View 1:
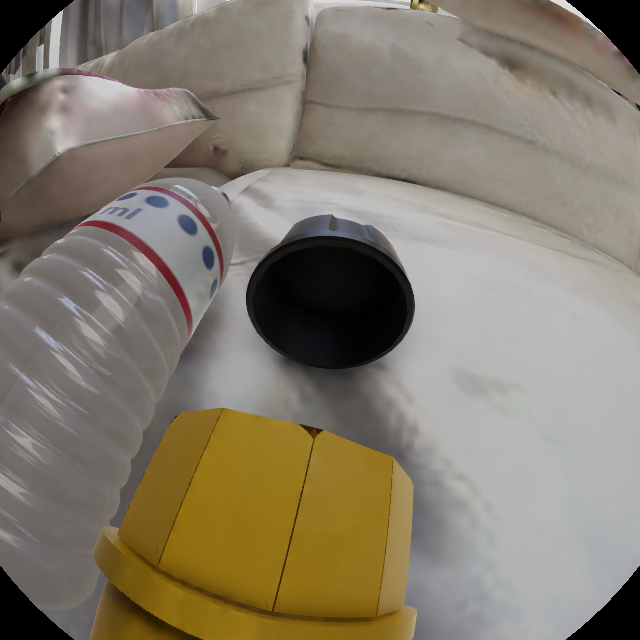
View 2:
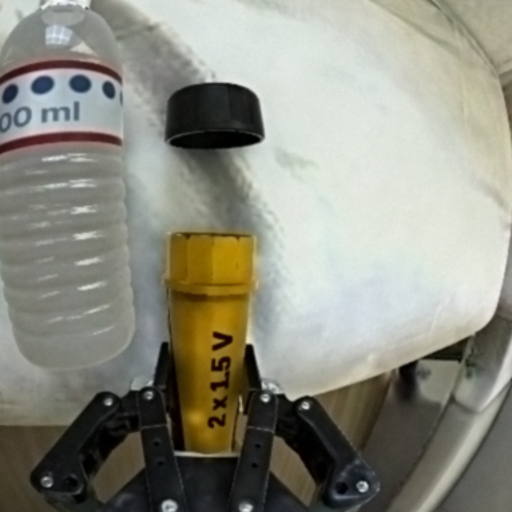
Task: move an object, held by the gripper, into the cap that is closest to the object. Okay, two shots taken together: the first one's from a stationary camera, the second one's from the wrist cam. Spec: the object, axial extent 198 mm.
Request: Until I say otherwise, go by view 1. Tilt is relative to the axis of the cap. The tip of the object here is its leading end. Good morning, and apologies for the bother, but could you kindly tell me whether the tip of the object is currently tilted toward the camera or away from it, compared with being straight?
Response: Away

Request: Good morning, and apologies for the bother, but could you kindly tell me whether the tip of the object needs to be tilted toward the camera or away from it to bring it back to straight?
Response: Toward

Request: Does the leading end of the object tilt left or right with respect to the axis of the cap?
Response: Right

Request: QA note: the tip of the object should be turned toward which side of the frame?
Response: Left

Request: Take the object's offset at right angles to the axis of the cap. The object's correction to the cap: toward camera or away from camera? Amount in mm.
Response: Away from camera, 2 mm.

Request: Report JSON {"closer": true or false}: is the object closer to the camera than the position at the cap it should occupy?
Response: {"closer": true}
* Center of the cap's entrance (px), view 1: (328, 316)
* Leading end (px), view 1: (285, 476)
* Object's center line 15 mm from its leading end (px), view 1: (264, 551)
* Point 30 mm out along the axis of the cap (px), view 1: (319, 402)
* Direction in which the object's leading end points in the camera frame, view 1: [0.18, -0.62, 0.76]
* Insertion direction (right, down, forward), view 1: [0.09, -0.66, 0.74]
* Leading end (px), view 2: (211, 234)
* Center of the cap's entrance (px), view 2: (214, 141)
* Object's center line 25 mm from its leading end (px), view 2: (210, 282)
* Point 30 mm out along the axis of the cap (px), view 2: (217, 197)
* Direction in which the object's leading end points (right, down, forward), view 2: [0.03, -0.98, -0.21]
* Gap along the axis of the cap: 49 mm
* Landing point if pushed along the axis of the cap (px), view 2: (207, 139)
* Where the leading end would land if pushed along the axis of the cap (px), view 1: (313, 308)
